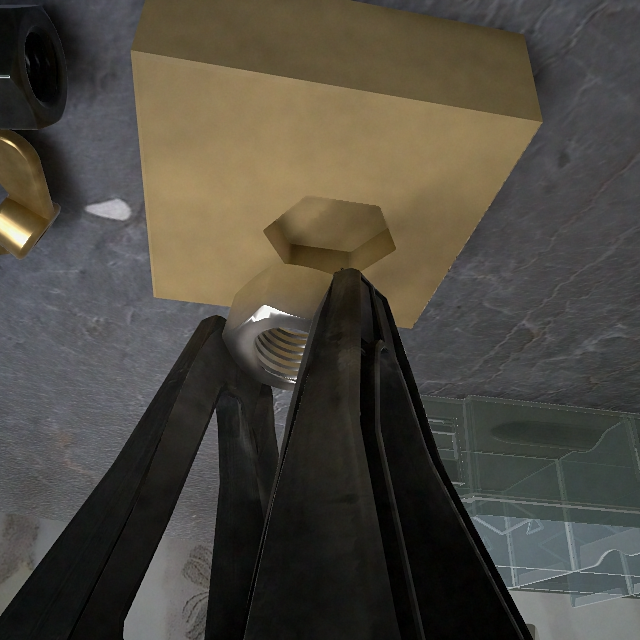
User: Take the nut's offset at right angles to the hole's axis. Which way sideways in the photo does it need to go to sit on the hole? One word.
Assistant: right
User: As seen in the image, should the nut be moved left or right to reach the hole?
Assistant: Right
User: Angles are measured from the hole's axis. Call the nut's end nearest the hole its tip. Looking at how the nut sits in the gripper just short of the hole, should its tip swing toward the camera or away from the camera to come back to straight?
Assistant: Its tip should swing 10° toward the camera.
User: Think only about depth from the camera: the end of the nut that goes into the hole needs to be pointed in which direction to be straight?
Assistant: Toward the camera
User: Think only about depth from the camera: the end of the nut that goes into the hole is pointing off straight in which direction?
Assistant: Away from the camera
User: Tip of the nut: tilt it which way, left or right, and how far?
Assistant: 7° to the left
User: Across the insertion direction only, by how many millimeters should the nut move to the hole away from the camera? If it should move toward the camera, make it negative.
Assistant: +3 mm
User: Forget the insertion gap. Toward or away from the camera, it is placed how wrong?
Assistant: Too much toward the camera
